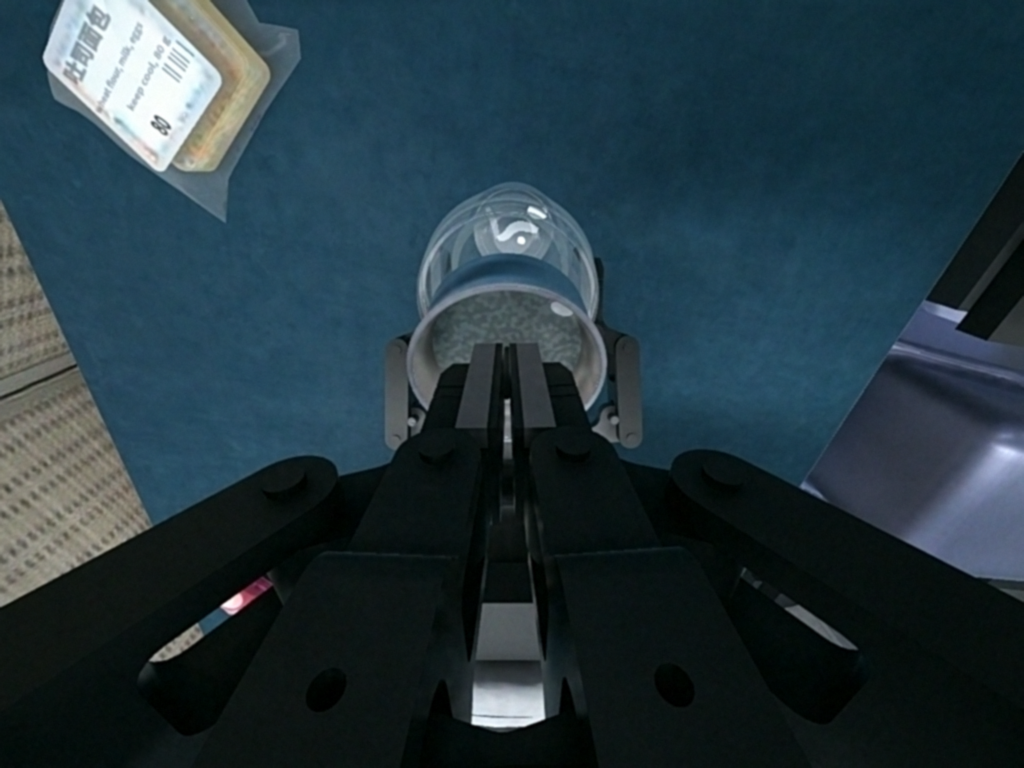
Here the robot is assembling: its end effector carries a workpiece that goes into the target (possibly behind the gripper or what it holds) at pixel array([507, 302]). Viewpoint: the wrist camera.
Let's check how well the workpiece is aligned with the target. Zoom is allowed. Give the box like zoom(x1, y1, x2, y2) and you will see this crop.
zoom(340, 130, 670, 460)
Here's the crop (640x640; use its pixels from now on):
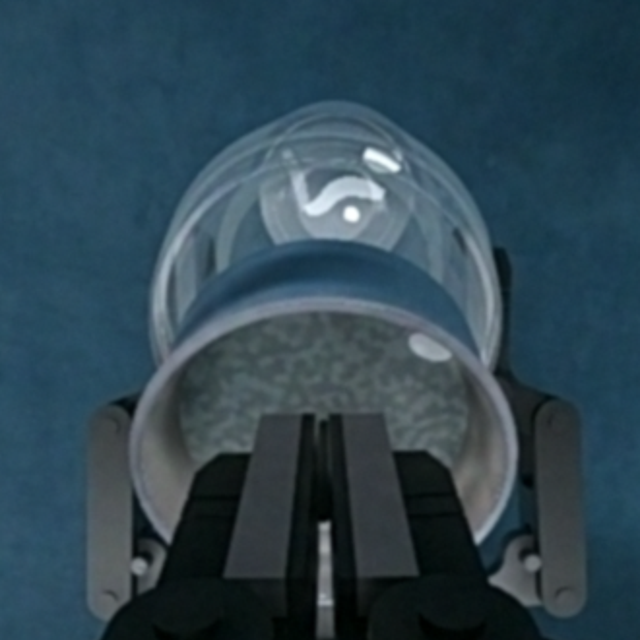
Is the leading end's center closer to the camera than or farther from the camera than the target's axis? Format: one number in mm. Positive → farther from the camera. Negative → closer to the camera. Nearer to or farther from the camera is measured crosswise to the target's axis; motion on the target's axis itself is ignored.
2.8
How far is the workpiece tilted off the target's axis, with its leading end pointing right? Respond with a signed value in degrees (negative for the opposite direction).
-2
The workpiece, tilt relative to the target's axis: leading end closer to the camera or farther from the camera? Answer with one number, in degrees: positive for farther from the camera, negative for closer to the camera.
-11
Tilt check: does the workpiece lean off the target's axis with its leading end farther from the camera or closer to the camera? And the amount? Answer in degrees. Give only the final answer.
11 degrees closer
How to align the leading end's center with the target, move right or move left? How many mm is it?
0.5 mm left
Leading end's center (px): (324, 389)
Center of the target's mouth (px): (324, 335)
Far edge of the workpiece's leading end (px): (315, 504)
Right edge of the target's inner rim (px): (479, 346)
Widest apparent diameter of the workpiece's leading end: 310 px
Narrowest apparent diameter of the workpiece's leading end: 265 px
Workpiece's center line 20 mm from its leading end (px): (323, 469)
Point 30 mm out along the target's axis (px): (320, 400)
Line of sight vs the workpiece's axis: 32 degrees
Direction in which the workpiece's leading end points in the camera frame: [-0.01, -0.65, 0.76]
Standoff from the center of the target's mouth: 18.3 mm
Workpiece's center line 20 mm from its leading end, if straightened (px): (320, 444)
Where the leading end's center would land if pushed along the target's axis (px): (326, 351)
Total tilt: 11 degrees
